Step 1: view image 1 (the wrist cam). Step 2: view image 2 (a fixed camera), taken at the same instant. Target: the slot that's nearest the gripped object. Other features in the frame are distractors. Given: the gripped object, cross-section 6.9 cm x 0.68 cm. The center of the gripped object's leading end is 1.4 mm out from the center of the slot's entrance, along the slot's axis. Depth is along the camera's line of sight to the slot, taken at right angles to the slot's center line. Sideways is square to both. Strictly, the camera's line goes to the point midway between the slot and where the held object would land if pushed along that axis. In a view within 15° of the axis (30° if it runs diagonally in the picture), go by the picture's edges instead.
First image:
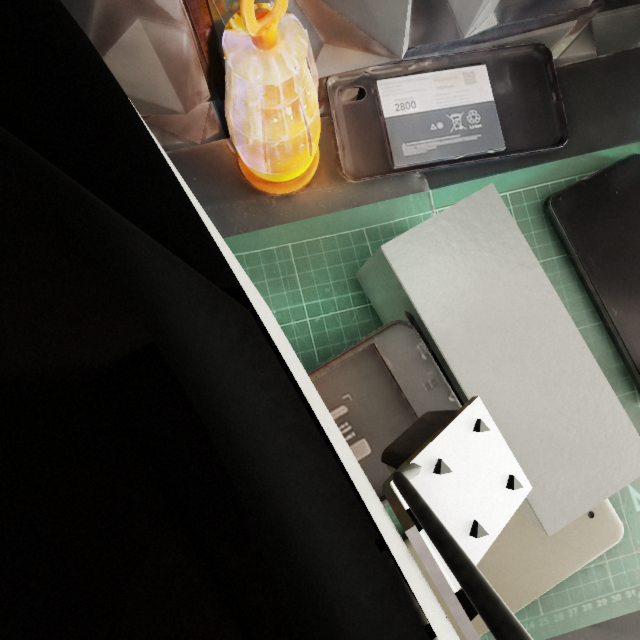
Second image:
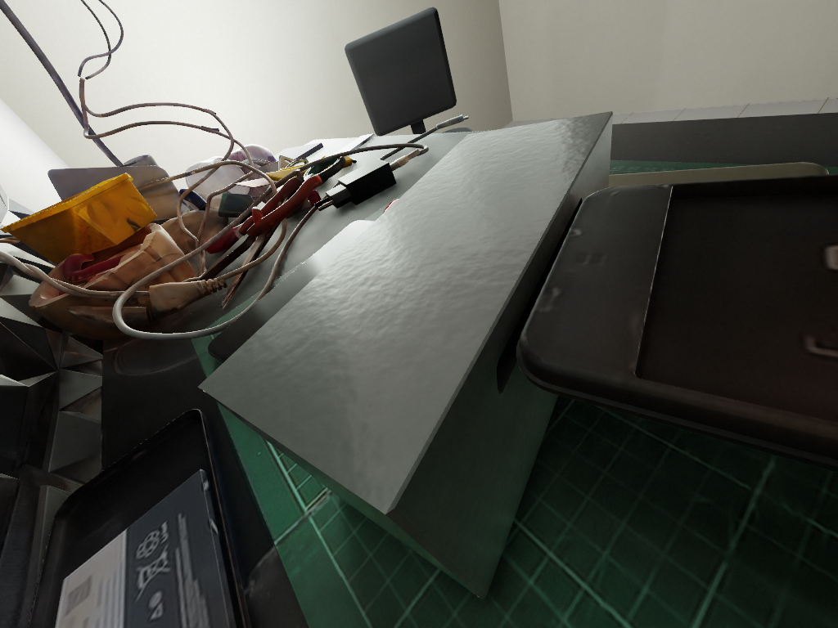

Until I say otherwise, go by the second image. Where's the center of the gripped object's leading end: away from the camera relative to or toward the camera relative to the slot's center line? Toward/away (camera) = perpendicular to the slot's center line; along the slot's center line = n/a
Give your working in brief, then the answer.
The second image: leading end at (552, 265), slot at (549, 277)
The first image: leading end at (444, 376), slot at (444, 375)
Let g be the gap along the axis, d the offset away from the second image's camera, and s the offset downward in the second image
s ≈ -3.1 mm
In the second image it looks 0.3 mm out along the axis: 0.97 g + 0.25 d = 0.3
In the first image it looks 0.3 mm across the axis (down is positive): 0.55 d - 0.84 s = 0.3
Solving: g = 1.4 mm, d = -4.2 mm
Final answer: toward
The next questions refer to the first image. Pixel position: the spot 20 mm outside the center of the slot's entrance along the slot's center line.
(408, 397)
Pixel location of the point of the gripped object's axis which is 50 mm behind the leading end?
(352, 433)
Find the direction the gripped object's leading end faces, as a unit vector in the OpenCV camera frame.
[0.86, -0.51, 0.08]
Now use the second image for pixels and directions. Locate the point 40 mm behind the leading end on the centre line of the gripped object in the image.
(779, 280)
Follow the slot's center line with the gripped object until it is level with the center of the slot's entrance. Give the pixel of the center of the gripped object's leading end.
(546, 264)
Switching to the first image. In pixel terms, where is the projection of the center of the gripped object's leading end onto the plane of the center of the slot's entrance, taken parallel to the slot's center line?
(447, 374)
